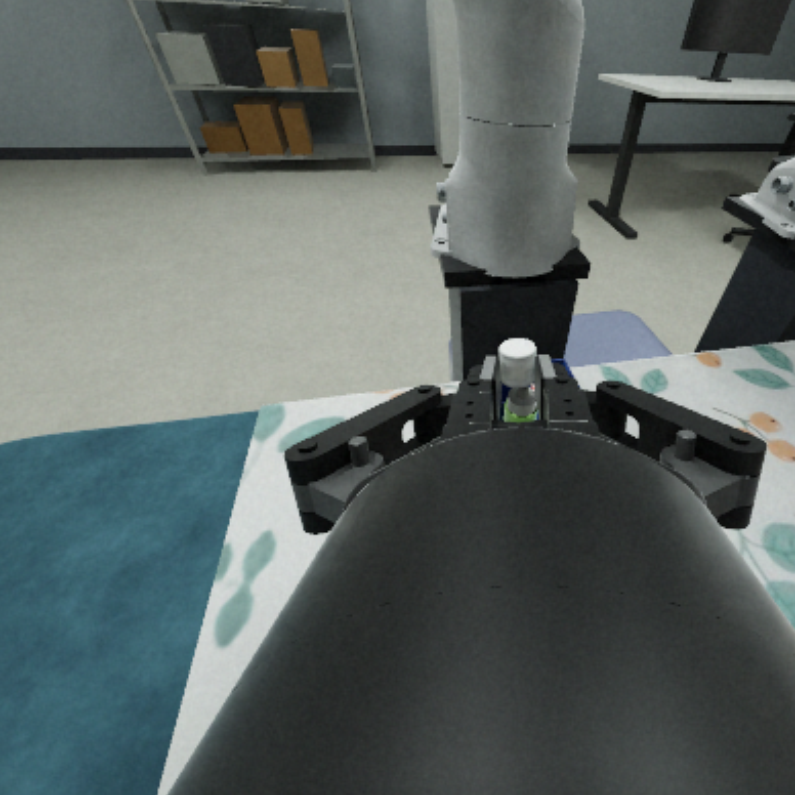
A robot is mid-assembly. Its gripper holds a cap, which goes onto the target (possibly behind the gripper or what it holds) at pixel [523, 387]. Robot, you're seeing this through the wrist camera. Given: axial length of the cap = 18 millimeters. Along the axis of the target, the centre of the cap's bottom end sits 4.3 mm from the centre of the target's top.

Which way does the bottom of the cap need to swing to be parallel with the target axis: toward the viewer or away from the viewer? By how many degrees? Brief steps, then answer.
If it were straight, the cap would be seen about 47° from end-on
It's seen about 55° from end-on
Its top leans 55 - 47 = 8° away from the viewer, so its bottom points toward the viewer
Final answer: Away, 8 deg
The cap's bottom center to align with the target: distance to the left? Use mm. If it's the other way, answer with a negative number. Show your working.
Bottom at (518, 378), target at (523, 387)
Gap along the axis ≈ 4.3 mm
Pushed straight on, it lands at (517, 384)
Its miss has a component of 6.4 px to the left
Scale that way ≈ 1.96 px/mm
Offset = 6.4 / 1.96 = 3.3 mm
Final answer: -3.3
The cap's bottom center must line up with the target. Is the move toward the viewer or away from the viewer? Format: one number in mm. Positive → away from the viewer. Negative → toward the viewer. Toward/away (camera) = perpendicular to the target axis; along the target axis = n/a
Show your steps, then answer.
Bottom at (518, 378), target at (523, 387)
Gap along the axis ≈ 4.3 mm
Pushed straight on, it lands at (517, 384)
Its miss has a component of 2.1 px away from the viewer
Scale that way ≈ 1.35 px/mm
Offset = 2.1 / 1.35 = 1.6 mm
Final answer: -1.6
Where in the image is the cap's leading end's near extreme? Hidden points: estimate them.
(516, 388)
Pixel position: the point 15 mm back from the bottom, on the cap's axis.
(517, 352)
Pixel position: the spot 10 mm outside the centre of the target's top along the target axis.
(525, 372)
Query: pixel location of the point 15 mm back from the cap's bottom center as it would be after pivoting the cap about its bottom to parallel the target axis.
(520, 355)
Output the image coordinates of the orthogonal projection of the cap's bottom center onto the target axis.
(524, 380)
